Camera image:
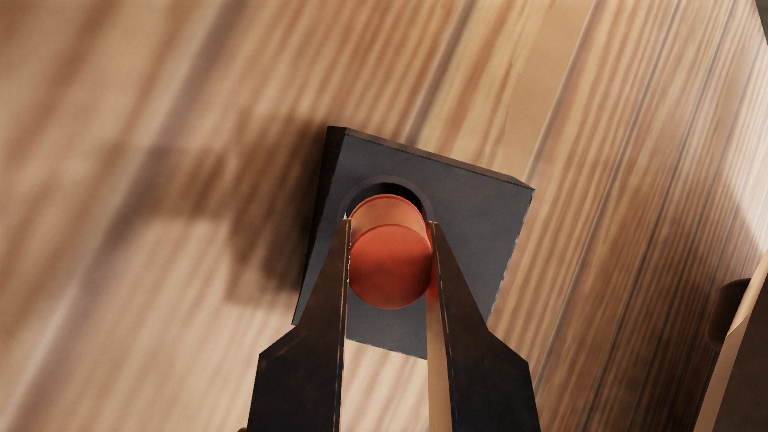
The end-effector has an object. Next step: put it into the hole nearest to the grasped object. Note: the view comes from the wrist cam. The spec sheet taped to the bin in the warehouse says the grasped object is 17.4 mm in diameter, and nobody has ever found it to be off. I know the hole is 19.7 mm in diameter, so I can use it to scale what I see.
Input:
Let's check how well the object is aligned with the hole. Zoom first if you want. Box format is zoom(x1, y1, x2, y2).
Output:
zoom(310, 140, 470, 300)
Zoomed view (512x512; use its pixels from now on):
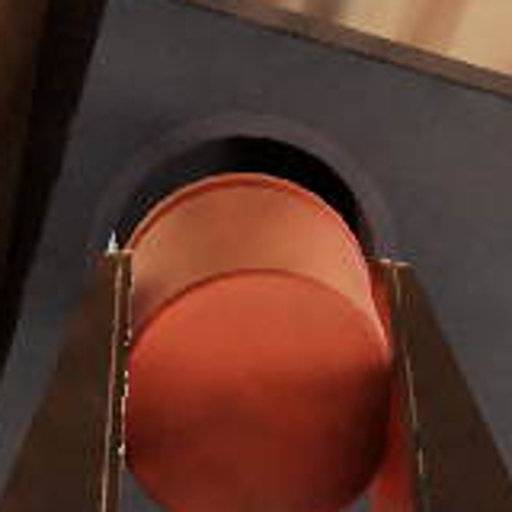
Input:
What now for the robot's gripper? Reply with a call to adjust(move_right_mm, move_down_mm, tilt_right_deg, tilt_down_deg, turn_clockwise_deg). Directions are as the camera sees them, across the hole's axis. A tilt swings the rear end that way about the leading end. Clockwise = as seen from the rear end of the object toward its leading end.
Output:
adjust(0.3, 0.1, 0, -1, 0)
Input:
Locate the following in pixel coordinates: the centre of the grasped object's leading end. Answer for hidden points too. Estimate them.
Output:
(242, 295)
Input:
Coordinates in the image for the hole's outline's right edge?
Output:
(376, 267)
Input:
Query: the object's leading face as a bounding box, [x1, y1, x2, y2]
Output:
[116, 172, 367, 415]
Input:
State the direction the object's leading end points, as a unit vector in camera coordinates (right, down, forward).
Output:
[-0.03, -0.24, 0.97]
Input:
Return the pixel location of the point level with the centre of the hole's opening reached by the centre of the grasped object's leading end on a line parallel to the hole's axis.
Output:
(238, 267)
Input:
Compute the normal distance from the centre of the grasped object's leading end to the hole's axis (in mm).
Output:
0 mm
